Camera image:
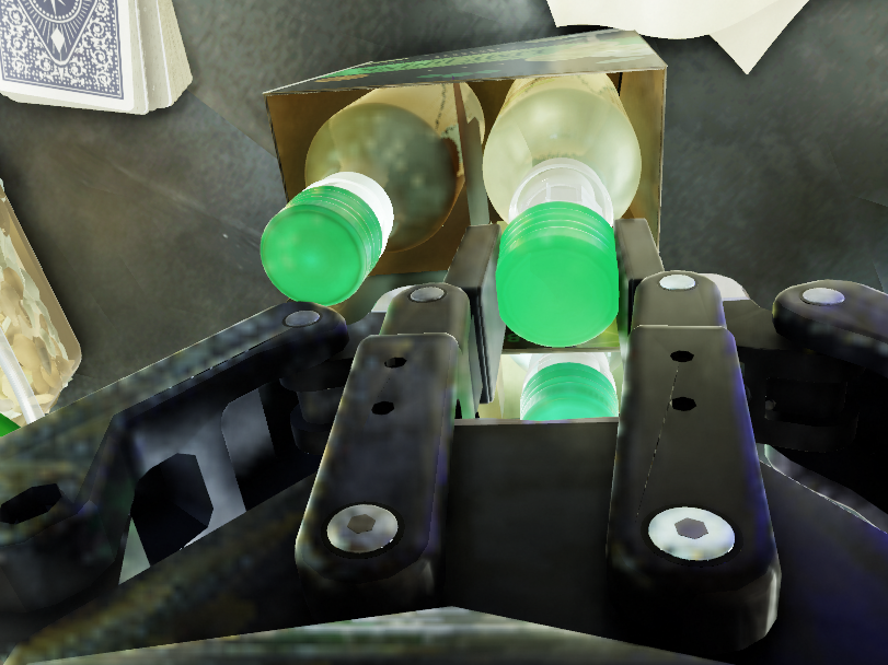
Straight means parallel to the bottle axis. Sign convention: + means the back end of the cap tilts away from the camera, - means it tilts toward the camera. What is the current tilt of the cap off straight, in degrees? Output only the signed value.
+8

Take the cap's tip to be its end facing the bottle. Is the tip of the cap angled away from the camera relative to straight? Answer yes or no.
no
